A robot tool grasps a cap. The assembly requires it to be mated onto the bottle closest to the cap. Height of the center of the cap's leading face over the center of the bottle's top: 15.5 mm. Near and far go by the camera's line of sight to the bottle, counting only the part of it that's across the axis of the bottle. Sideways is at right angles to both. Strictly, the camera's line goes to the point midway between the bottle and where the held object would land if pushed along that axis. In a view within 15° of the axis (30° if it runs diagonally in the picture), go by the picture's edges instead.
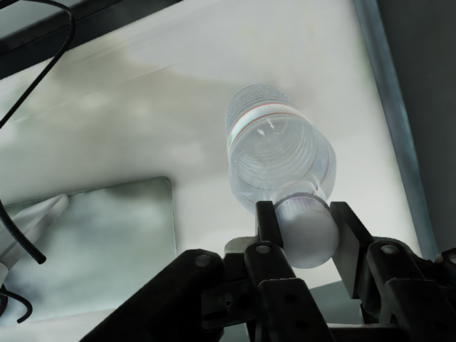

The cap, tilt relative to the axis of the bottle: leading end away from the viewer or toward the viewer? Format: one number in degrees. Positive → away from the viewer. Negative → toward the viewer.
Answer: 2

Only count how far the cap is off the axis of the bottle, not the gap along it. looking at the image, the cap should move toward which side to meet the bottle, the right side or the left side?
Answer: the right side

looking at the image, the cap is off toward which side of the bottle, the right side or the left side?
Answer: the left side

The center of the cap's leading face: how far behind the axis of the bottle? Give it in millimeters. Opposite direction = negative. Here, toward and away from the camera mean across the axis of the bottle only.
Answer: -1.6

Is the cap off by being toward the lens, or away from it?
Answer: Toward the lens, 1.6 mm.

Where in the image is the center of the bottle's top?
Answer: (297, 207)

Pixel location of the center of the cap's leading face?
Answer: (299, 222)

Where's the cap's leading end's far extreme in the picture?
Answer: (310, 248)

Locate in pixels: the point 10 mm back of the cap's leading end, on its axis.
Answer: (303, 233)

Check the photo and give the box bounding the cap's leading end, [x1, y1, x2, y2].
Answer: [266, 191, 332, 251]

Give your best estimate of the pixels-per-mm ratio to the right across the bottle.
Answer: 2.2

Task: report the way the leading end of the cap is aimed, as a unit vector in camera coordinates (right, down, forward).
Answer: [-0.01, -0.32, 0.95]

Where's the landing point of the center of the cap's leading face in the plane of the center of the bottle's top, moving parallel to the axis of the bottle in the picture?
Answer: (292, 206)

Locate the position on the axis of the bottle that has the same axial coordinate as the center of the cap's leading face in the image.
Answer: (304, 223)
